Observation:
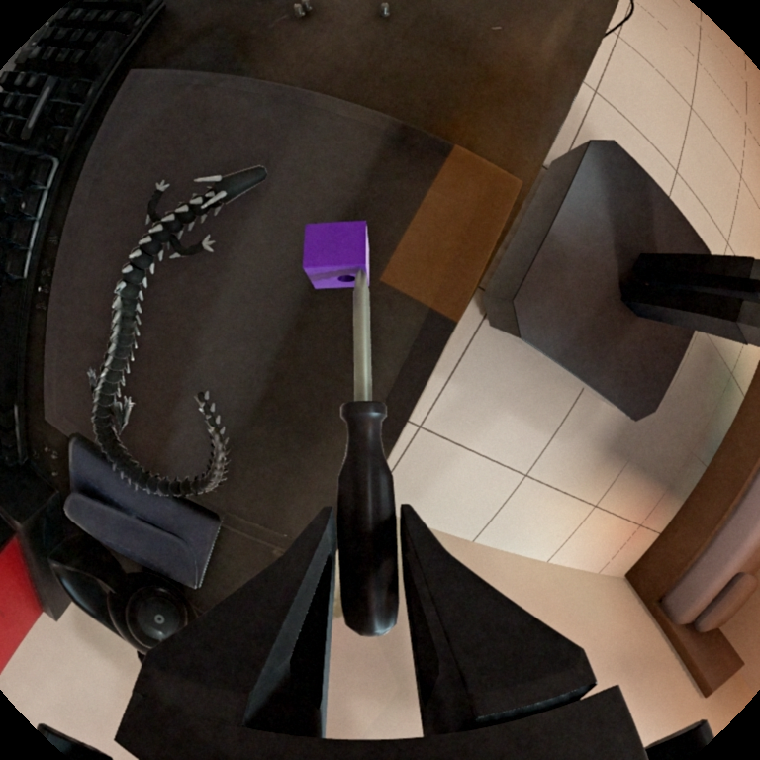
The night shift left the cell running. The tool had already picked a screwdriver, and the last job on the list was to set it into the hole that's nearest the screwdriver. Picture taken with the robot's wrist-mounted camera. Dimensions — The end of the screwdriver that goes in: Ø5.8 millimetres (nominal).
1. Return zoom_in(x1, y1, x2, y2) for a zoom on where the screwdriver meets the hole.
zoom_in(310, 230, 420, 340)
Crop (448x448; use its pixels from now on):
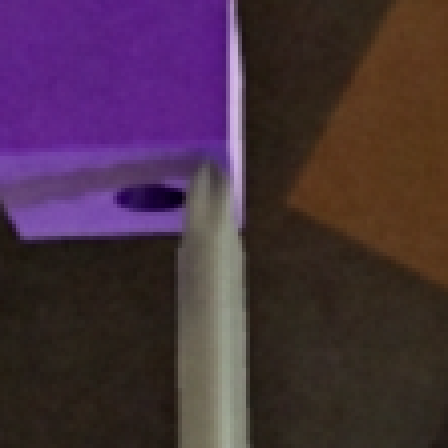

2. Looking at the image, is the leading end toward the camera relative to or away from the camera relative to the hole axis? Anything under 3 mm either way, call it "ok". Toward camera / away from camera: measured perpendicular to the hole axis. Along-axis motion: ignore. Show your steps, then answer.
Leading end at (209, 162), hole at (151, 199)
Gap along the axis ≈ 0.2 mm
Pushed straight in, it lands at (209, 160)
Its miss has a component of 38.5 px toward the camera
Scale that way ≈ 3.79 px/mm
Offset = 38.5 / 3.79 = 10.2 mm
Answer: toward

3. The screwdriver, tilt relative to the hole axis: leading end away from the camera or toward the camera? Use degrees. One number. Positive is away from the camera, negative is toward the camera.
11

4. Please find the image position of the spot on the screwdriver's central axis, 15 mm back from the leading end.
(211, 300)

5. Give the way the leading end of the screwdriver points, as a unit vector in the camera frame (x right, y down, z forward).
[-0.03, -0.97, 0.26]

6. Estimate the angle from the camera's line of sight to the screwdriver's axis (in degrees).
56

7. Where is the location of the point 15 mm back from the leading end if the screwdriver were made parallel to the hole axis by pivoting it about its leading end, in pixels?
(210, 311)
